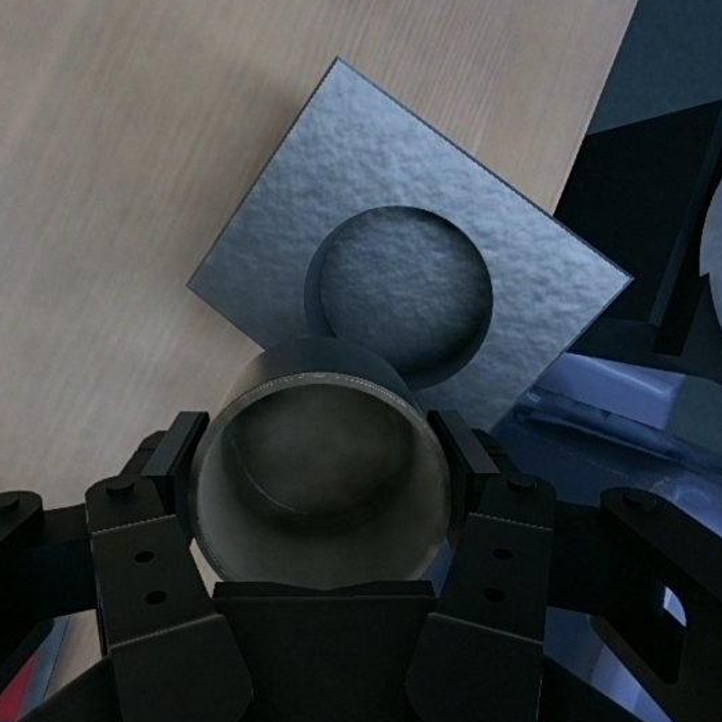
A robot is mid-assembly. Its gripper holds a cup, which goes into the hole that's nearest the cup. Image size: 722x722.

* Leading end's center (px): [317, 434]
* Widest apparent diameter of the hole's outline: 190 px
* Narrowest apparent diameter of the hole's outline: 185 px
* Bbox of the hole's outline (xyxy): [304, 205, 493, 392]
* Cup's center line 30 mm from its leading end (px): [319, 483]
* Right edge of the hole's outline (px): [493, 305]
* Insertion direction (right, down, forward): [0.25, -0.19, 0.95]
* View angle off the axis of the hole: 12°
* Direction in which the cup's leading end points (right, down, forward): [0.00, -0.18, 0.98]
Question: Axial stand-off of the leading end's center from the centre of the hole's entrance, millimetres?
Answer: Unclear from nearly end-on: about 24 to 44 mm. A look from the side would help.
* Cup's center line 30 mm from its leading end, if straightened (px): [286, 484]
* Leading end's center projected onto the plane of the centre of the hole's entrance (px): [341, 396]
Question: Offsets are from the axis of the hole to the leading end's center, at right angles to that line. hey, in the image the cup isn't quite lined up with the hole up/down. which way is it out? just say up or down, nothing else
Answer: down
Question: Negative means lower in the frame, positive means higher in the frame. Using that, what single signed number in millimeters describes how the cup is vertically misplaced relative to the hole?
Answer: -32 mm
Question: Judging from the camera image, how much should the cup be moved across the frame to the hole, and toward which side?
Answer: 16 mm toward the right
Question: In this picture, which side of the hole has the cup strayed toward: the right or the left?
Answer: It has strayed toward the left.
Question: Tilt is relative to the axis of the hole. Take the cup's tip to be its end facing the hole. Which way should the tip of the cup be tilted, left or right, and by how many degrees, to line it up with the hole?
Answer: Right, 14 degrees
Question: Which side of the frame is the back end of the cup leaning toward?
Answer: Right
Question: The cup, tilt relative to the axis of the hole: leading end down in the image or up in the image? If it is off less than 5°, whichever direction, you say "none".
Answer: none
